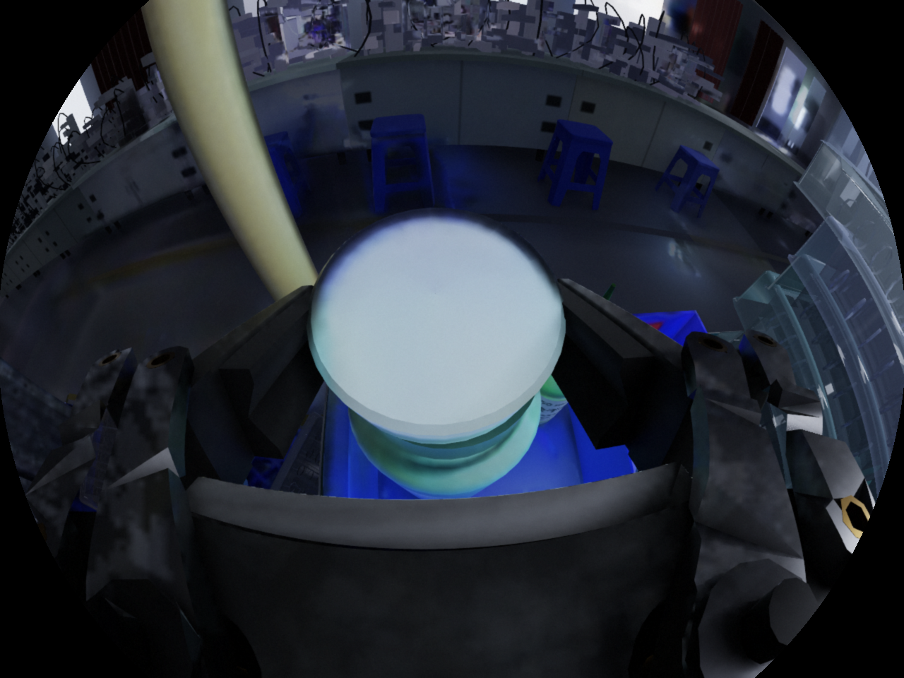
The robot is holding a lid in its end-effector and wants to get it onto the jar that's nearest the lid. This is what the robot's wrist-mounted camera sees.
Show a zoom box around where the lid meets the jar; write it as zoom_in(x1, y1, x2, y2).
zoom_in(310, 200, 630, 520)
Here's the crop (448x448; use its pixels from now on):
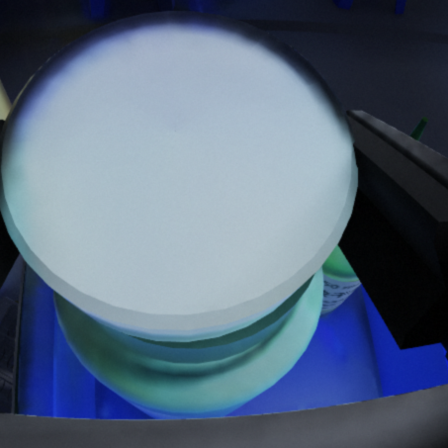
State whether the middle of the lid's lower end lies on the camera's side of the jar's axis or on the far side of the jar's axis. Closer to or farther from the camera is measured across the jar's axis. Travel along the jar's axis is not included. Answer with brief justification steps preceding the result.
Leading end at (177, 182), jar at (189, 210)
Gap along the axis ≈ 5.6 mm
Pushed straight on, it lands at (177, 196)
Its miss has a component of 14.6 px away from the camera
Scale that way ≈ 3.89 px/mm
Offset = 14.6 / 3.89 = 3.8 mm
=> Far side
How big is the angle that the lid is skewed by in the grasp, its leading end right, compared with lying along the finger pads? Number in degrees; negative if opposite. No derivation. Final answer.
0
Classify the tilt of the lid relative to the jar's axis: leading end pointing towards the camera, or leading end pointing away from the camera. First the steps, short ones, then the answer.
If it were straight, the lid would be seen about 34° from end-on
It's seen about 27° from end-on
Its rear end leans 34 - 27 = 7° towards the camera, so its leading end points away from the camera
=> Away
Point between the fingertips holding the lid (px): (175, 148)
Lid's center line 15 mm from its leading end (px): (175, 145)
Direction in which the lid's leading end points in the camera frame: [-0.03, 0.42, 0.91]
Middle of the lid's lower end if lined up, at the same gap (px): (189, 197)
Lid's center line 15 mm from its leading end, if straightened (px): (175, 137)
